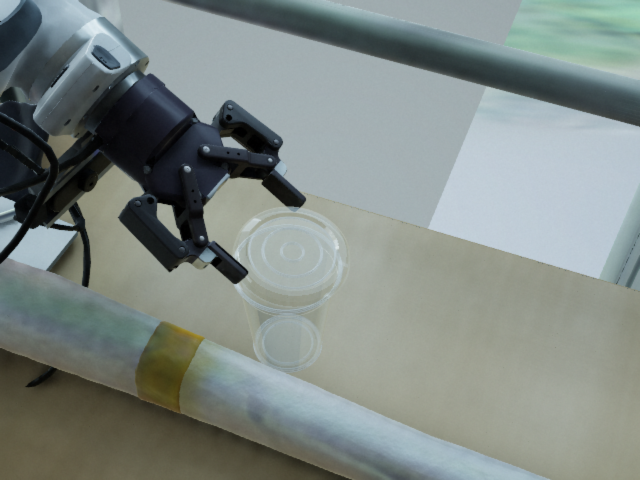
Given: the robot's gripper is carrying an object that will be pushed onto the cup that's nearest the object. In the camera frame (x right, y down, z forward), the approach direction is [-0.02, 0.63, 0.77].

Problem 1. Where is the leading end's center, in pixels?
[291, 257]

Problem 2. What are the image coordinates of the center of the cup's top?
[286, 266]

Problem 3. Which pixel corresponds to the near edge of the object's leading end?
[292, 308]

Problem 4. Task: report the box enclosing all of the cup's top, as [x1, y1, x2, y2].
[231, 223, 342, 311]

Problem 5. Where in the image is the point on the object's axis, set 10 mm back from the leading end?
[292, 250]

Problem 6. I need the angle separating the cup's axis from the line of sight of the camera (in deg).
38°

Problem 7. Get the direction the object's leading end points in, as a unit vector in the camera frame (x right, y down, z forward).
[-0.11, 0.58, 0.80]

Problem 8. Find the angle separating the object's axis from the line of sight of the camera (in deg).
35°

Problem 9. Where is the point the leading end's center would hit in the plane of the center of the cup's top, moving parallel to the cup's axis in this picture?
[291, 267]

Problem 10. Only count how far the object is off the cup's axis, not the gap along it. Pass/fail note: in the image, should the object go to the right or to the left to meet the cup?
To the left

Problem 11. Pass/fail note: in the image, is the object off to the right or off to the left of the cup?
Off to the right

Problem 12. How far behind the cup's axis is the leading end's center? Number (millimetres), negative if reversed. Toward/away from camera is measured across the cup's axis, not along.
-1.7

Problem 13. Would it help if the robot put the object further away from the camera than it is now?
Yes

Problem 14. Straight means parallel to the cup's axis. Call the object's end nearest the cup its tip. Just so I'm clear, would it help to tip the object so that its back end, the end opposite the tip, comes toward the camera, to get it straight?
No

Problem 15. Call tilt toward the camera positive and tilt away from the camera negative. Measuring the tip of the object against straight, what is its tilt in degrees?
-3°

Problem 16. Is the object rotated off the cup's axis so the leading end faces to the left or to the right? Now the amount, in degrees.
Left, 5°

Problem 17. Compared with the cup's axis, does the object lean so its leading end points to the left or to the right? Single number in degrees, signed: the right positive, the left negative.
-5

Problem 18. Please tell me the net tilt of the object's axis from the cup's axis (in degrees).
6°
